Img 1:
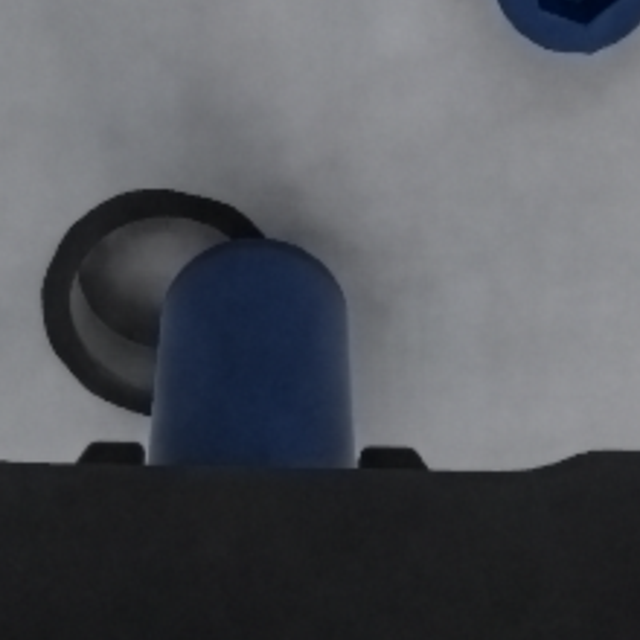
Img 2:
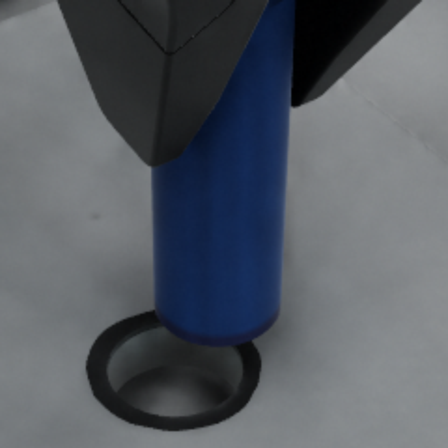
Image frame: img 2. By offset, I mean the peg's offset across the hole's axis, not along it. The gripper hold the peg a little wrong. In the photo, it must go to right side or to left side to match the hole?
Left side
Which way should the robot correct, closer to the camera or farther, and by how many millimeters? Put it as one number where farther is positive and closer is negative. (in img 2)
-5.8 mm
